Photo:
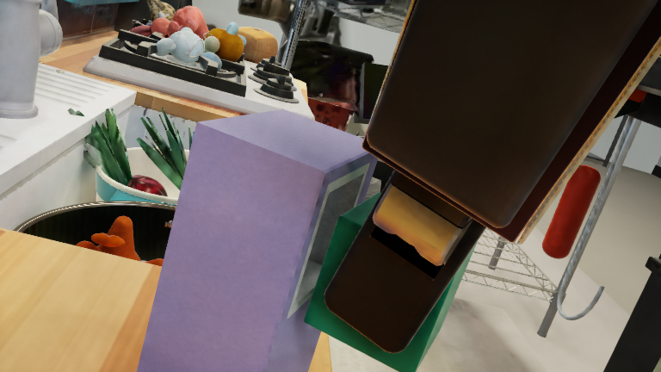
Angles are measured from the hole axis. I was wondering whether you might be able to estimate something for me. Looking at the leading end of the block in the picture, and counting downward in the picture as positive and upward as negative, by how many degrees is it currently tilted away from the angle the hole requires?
-2.6°
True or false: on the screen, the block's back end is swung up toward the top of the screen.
False
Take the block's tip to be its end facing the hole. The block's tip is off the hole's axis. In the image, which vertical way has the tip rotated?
Up
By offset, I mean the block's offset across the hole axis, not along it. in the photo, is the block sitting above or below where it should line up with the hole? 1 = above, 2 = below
2
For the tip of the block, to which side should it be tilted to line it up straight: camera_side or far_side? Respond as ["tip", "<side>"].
["tip", "camera_side"]
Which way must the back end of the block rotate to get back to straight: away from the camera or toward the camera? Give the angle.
Away from the camera, 2.4°
